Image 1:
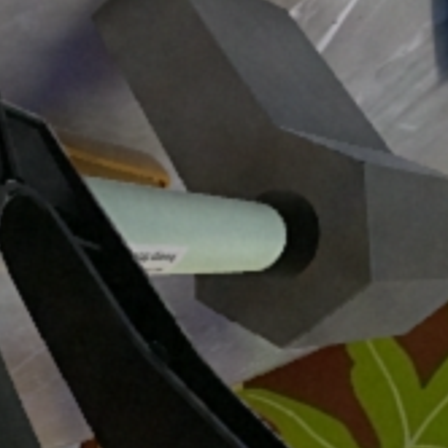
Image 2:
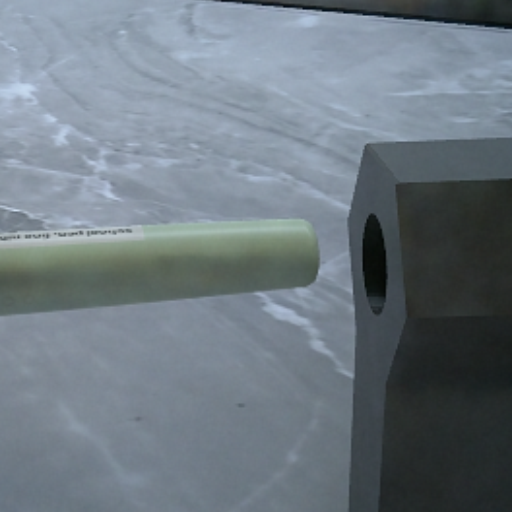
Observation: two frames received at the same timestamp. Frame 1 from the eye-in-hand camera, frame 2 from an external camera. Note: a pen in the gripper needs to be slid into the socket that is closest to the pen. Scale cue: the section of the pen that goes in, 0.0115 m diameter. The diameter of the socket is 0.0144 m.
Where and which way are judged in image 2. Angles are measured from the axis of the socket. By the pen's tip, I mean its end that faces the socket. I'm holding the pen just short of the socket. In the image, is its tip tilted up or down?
Up
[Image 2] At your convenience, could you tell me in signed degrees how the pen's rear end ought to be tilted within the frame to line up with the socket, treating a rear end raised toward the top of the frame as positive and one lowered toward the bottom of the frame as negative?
+2.1°
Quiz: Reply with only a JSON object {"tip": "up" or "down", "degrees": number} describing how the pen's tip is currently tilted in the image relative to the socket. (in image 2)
{"tip": "up", "degrees": 2.1}
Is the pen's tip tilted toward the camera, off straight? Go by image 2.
No.
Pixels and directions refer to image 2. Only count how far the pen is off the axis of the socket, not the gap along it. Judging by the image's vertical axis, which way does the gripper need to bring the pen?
Down
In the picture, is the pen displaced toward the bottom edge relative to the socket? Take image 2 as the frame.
No
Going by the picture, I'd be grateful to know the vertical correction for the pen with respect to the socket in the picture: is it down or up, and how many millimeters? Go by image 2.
Down, 2.1 mm
